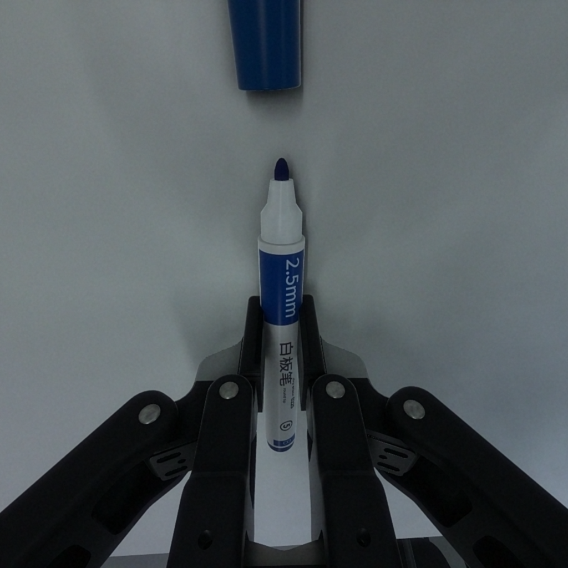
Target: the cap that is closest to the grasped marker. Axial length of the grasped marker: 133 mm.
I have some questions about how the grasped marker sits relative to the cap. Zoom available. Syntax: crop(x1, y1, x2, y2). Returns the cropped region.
crop(150, 50, 370, 270)
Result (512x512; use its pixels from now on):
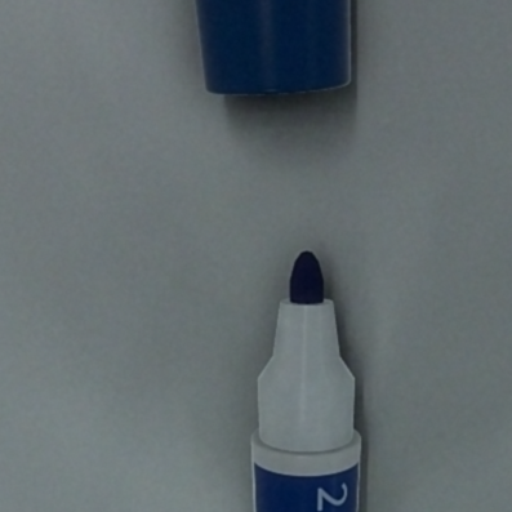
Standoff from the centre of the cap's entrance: 16.6 mm
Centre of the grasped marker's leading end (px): [306, 250]
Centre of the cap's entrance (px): [277, 87]
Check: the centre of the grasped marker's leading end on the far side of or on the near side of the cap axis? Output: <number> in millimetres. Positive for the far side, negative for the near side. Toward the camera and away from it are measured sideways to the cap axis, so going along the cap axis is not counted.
-2.8
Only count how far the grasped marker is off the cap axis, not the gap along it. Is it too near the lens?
Yes
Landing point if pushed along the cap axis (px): [299, 88]
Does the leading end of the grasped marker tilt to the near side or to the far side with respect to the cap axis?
Far side
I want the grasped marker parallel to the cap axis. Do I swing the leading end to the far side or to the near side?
Near side
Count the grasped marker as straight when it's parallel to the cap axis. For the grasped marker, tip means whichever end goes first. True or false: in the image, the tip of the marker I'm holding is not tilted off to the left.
True
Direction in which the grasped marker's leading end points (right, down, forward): [0.01, -0.88, -0.48]
